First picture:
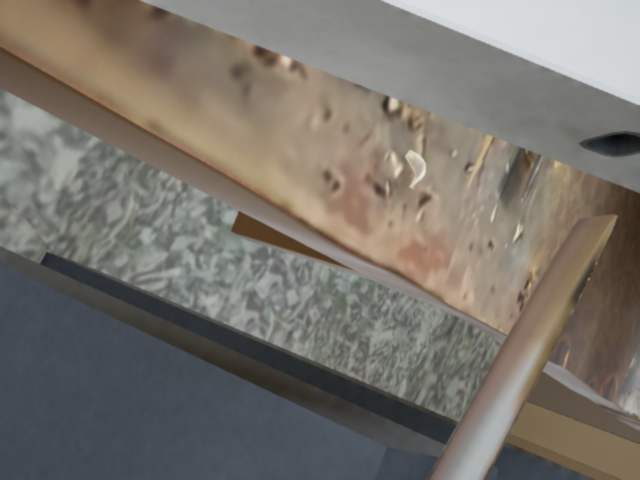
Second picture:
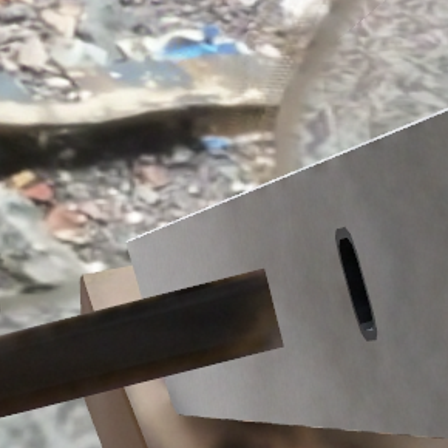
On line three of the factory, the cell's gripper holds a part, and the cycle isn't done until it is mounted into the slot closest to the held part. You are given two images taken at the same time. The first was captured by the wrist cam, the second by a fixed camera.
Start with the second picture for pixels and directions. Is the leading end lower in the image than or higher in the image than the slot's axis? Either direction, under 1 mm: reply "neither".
neither

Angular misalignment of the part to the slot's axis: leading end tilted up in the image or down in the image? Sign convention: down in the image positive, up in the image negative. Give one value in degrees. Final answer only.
2

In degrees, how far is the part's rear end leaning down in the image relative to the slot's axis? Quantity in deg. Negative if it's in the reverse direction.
-2

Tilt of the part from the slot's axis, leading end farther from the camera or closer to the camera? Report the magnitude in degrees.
closer, 12 deg

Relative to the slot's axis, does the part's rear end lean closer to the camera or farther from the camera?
farther

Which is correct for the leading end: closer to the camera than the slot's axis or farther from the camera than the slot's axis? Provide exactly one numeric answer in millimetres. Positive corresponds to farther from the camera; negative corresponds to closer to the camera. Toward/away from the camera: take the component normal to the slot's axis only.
0.0
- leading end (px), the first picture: [597, 217]
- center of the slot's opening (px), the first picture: [619, 144]
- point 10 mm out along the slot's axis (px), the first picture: [595, 219]
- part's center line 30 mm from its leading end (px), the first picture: [482, 429]
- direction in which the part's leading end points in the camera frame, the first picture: [0.51, -0.85, 0.12]
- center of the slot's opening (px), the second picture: [356, 284]
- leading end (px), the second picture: [274, 307]
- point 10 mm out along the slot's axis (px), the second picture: [272, 308]
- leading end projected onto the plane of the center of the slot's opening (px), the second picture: [355, 283]
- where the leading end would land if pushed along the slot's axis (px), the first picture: [620, 144]
